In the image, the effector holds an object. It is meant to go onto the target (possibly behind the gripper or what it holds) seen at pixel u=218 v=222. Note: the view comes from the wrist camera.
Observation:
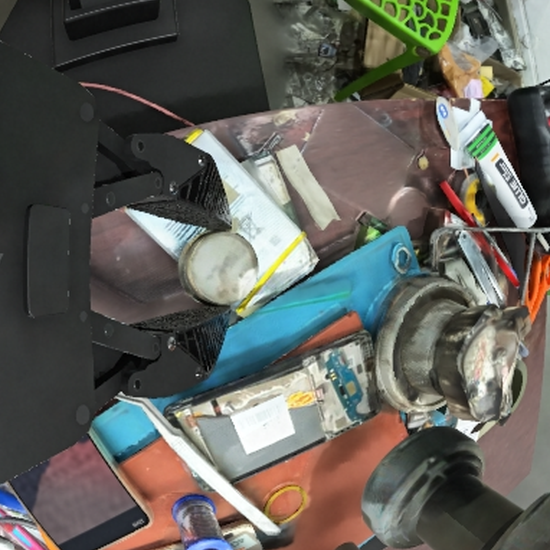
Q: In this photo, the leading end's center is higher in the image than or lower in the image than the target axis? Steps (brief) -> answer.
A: Leading end at (214, 268), target at (218, 222)
Gap along the axis ≈ 12.2 mm
Pushed straight on, it lands at (210, 265)
Its miss has a component of 41.9 px down in the image
Scale that way ≈ 1.68 px/mm
Offset = 41.9 / 1.68 = 24.9 mm
Answer: lower
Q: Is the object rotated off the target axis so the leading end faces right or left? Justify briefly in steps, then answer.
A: Leading end at (214, 268)
20 mm back along its center line: (224, 267)
If it were straight, that would be at (220, 274)
The difference has a component of 5.1 px right
At about 1.88 px/mm, that's 5.1 / 1.88 = 2.7 mm
Its back end leans asin(2.7 / 20) = 8° that way, so its leading end points left
Answer: left
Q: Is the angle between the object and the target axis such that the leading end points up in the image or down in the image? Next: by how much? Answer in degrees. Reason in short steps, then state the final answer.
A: Leading end at (214, 268)
20 mm back along its center line: (224, 267)
If it were straight, that would be at (220, 274)
The difference has a component of 5.4 px up in the image
At about 1.92 px/mm, that's 5.4 / 1.92 = 2.8 mm
Its back end leans asin(2.8 / 20) = 8° that way, so its leading end points down in the image
Answer: down, 8 deg
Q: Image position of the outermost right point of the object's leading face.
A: (248, 263)
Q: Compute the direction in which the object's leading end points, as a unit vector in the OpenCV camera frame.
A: [-0.64, -0.06, 0.77]
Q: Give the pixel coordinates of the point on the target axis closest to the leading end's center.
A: (222, 222)
